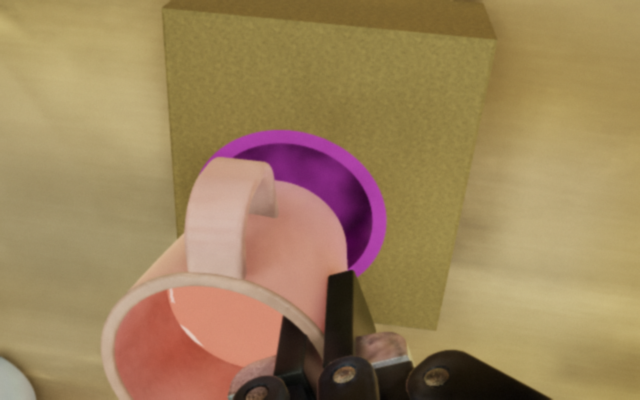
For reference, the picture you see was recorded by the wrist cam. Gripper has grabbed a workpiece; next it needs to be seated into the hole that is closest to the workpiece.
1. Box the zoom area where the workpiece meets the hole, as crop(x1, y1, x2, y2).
crop(80, 30, 450, 400)
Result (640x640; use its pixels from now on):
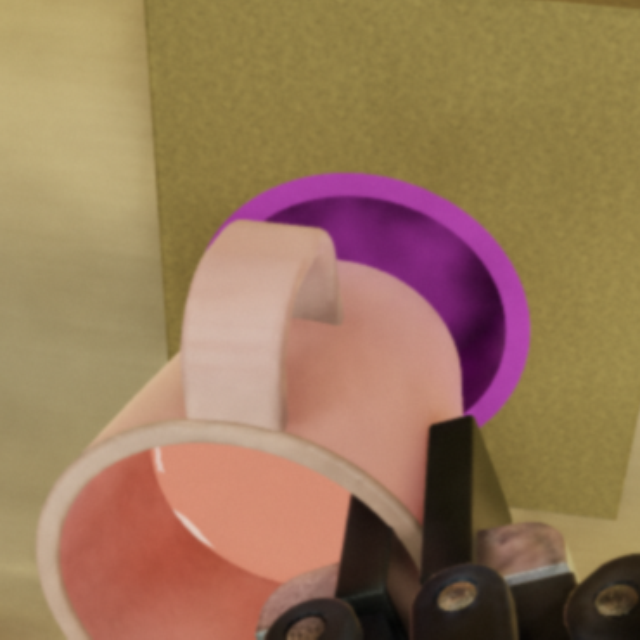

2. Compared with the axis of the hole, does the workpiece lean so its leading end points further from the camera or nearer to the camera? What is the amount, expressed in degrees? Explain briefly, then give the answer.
Leading end at [343, 363]
50 mm back along its center line: [271, 530]
If it were straight, that would be at [290, 542]
The difference has a component of 6.6 px nearer to the camera
At about 4.54 px/mm, that's 6.6 / 4.54 = 1.5 mm
Its rear end leans asin(1.5 / 50) = 2° that way, so its leading end points further from the camera
Final answer: further, 2°

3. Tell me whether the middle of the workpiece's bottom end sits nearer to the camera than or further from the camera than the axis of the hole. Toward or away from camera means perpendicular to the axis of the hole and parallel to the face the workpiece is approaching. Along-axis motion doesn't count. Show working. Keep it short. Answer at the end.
Leading end at [343, 363], hole at [359, 327]
Gap along the axis ≈ 5.6 mm
Pushed straight in, it lands at [347, 347]
Its miss has a component of 22.6 px further from the camera
Scale that way ≈ 4.11 px/mm
Offset = 22.6 / 4.11 = 5.5 mm
Final answer: further
